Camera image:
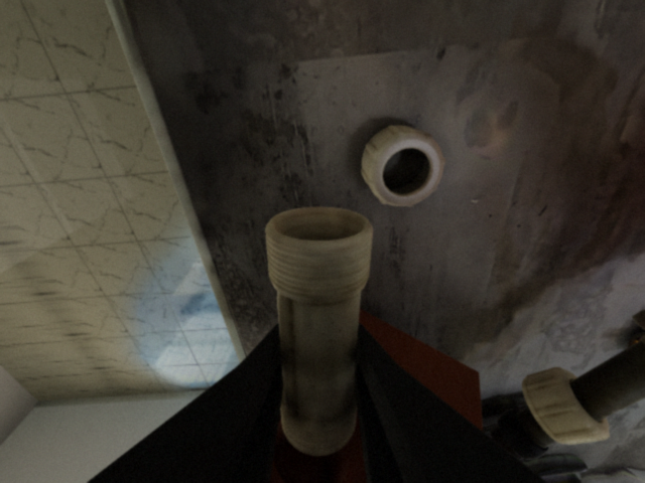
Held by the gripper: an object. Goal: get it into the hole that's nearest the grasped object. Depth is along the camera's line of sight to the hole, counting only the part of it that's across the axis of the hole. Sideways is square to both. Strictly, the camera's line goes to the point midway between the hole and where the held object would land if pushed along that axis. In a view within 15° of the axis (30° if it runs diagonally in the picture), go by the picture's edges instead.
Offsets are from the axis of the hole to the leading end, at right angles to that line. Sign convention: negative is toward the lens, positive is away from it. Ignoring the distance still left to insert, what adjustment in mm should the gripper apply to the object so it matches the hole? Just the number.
-4.3
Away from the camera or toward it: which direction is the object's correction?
Toward the camera.
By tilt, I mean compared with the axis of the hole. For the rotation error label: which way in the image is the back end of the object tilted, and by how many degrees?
Left, 15.1°
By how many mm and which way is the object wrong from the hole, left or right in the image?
2.4 mm left
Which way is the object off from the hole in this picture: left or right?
left
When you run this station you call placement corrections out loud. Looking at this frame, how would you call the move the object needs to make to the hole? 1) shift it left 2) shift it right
2
